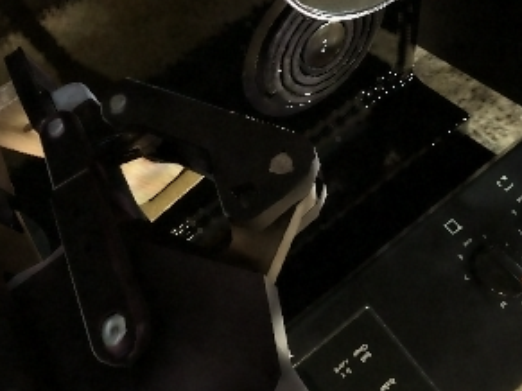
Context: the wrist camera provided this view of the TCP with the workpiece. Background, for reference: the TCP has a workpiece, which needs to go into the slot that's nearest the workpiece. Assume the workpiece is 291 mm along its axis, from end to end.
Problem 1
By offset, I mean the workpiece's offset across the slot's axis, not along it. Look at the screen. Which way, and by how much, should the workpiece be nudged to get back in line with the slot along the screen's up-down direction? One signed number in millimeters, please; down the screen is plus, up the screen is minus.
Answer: -4.9 mm
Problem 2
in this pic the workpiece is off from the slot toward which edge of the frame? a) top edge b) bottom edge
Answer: b
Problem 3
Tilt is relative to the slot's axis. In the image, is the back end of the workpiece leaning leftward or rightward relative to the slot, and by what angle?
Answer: Leftward, 9.4°
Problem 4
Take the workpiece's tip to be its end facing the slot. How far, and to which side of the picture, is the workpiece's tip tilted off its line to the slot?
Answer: 9.4° to the right
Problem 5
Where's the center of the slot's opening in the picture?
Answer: (167, 179)
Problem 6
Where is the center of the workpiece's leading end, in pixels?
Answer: (164, 184)
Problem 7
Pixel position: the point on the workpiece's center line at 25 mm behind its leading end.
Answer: (158, 181)
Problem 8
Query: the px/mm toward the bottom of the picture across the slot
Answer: 1.1
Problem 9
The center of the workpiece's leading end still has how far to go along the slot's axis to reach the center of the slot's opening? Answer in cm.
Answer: Hard to tell when looking along the axis: about 0.00 to 3.40 cm. A look from the side would settle it.
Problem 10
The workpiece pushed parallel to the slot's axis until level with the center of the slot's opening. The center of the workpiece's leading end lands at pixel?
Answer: (164, 185)
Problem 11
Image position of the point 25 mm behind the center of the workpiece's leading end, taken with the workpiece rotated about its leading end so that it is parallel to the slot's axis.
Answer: (163, 181)
